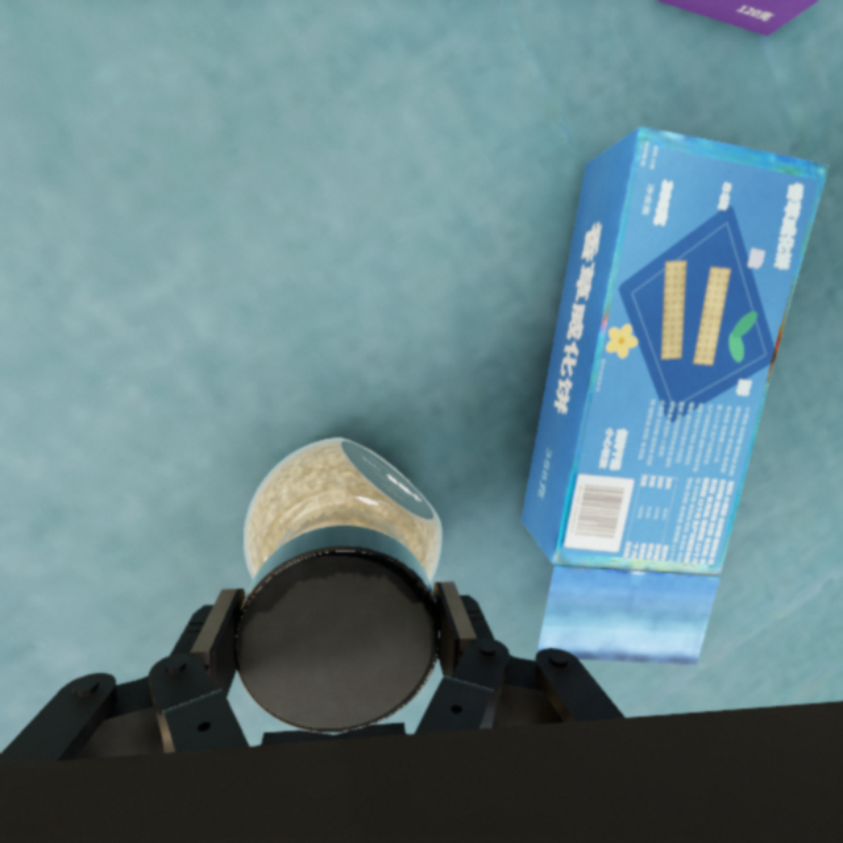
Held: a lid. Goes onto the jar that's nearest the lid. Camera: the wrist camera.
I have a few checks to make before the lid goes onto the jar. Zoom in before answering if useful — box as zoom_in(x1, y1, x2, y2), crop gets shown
zoom_in(170, 410, 520, 760)
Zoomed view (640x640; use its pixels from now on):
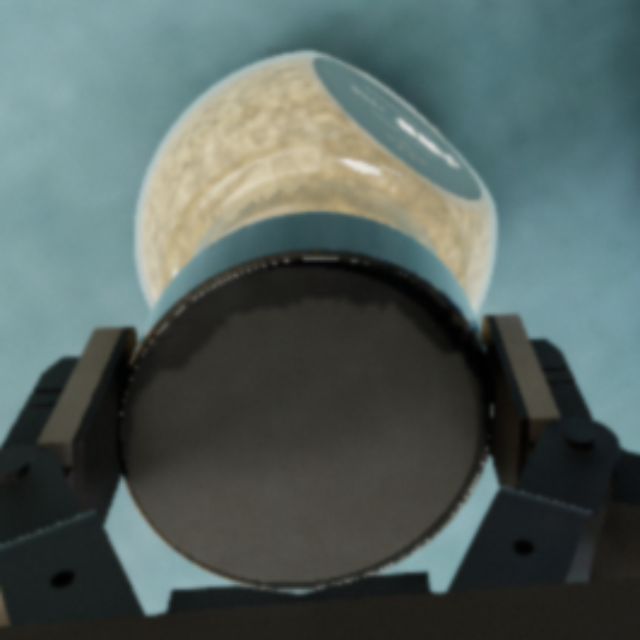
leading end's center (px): [313, 370]
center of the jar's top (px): [313, 331]
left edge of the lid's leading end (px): [137, 369]
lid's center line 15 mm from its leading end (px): [311, 416]
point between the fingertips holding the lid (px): [313, 366]
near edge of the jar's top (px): [322, 200]
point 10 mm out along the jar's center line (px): [312, 355]
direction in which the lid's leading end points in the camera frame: [-0.13, -0.18, 0.97]
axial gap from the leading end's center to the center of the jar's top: 25.0 mm
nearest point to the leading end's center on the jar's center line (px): [309, 398]
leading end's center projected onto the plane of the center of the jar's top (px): [317, 306]
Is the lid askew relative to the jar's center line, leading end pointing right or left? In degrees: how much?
left, 1 deg
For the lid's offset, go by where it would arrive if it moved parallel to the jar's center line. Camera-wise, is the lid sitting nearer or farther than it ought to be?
nearer
